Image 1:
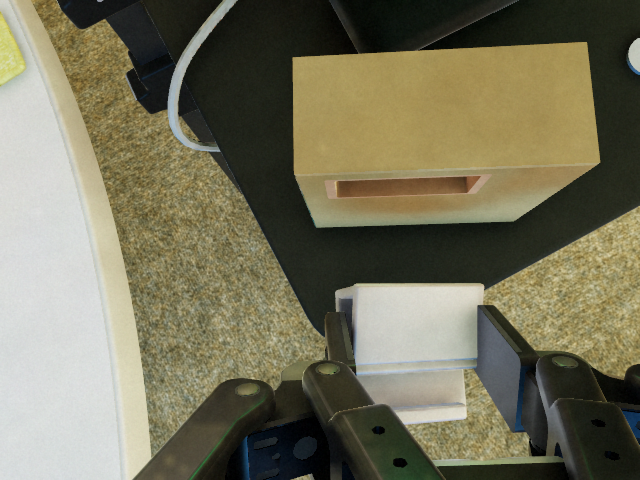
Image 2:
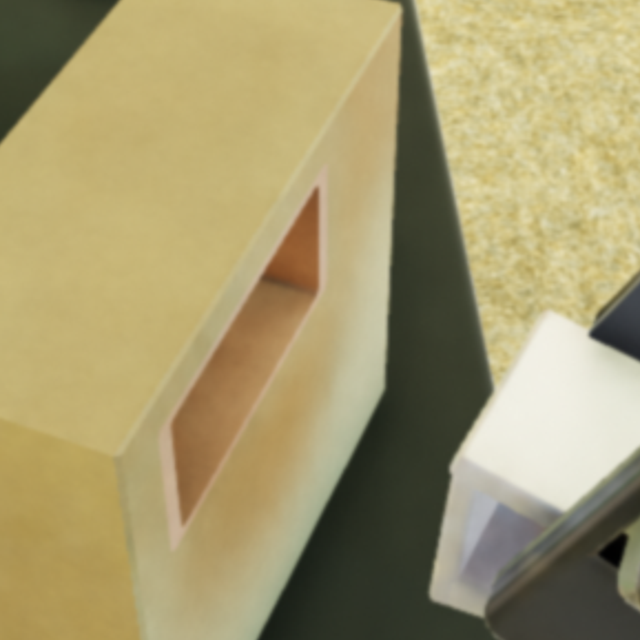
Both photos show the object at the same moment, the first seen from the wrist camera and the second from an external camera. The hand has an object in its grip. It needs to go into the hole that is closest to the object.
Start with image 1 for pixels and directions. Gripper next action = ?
Twist the object 21° counterclockwise, as seen from its back end. Move the object 3.9 mm to the near side. Then guide it straight in.
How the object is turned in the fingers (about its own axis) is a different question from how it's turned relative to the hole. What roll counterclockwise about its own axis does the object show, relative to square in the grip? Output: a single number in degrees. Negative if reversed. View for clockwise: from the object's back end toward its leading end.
-16
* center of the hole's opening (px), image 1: [404, 187]
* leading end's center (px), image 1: [408, 285]
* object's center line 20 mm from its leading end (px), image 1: [412, 350]
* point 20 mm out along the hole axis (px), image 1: [407, 249]
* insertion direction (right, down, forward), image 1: [-0.02, -0.99, 0.17]
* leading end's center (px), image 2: [485, 442]
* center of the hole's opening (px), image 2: [252, 351]
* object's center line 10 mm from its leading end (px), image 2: [565, 466]
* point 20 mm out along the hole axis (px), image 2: [401, 397]
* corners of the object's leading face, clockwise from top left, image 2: [541, 305], [514, 432], [422, 601], [450, 455]
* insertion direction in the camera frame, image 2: [-0.92, -0.28, 0.29]
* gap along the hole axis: 31.0 mm
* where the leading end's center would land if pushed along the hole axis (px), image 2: [253, 370]
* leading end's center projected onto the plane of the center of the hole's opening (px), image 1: [403, 190]
